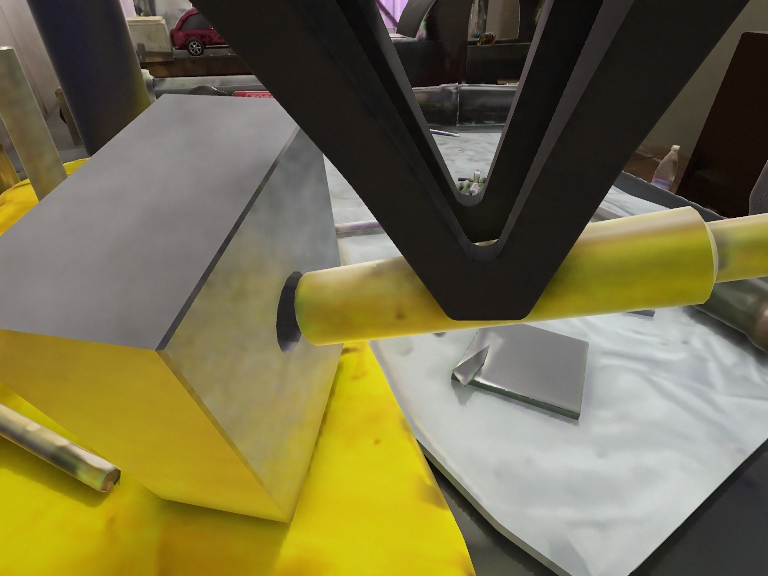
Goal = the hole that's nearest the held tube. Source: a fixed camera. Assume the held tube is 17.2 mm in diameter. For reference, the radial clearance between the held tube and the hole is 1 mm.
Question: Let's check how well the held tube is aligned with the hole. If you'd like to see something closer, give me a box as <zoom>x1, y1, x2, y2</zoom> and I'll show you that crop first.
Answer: <zoom>250, 190, 450, 390</zoom>
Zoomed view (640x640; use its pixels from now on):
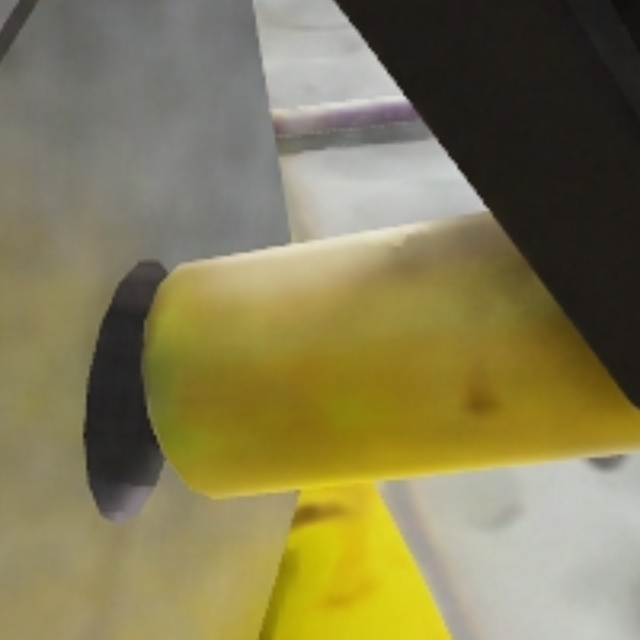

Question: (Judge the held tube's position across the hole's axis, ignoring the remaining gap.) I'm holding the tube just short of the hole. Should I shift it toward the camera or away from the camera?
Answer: I should shift it toward the camera.

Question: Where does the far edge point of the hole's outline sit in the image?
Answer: (180, 395)

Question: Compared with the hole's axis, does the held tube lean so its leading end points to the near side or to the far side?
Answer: far side

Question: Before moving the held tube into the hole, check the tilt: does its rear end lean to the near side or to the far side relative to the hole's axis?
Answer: near side

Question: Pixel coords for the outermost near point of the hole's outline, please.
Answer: (86, 386)

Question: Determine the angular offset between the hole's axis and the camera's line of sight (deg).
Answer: 70°

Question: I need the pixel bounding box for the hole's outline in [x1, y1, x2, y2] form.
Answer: [83, 260, 183, 522]

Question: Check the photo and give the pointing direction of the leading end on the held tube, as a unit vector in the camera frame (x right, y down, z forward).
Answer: [-0.93, 0.14, 0.33]

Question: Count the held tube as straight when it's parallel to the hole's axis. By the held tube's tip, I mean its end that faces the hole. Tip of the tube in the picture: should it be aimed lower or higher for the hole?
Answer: higher

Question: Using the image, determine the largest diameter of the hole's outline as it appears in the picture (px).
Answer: 265 px

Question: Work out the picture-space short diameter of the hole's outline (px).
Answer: 92 px

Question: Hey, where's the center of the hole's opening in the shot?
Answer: (138, 391)

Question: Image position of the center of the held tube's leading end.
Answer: (200, 380)

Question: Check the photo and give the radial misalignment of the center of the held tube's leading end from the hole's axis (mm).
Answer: 2.1 mm
